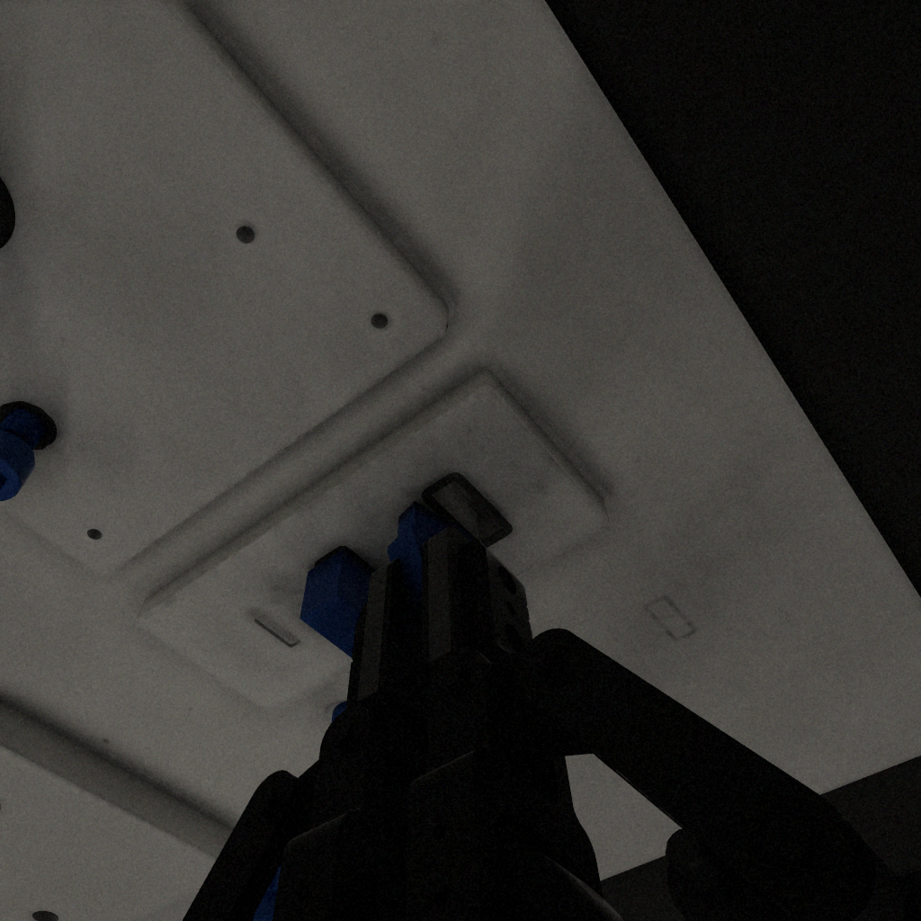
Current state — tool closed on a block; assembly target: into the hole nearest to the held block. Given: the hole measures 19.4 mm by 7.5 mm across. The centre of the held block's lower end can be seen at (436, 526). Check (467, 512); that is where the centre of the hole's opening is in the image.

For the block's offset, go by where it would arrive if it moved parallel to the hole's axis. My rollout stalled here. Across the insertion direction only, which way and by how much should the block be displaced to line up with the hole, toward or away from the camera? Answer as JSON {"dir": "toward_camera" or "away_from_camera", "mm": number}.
{"dir": "toward_camera", "mm": 3.7}
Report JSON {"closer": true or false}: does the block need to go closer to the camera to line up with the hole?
{"closer": true}
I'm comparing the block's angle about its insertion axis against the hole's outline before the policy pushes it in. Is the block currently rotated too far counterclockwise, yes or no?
Yes.
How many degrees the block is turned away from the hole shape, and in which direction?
14° counterclockwise
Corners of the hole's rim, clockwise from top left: (430, 495), (455, 479), (504, 529), (479, 543)
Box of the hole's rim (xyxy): [430, 479, 504, 543]
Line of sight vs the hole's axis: 40 degrees
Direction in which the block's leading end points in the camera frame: [-0.03, -0.59, 0.80]
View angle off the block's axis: 41 degrees
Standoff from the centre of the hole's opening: 0.4 mm
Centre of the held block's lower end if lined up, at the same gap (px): (467, 513)
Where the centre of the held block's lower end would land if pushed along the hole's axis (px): (436, 525)
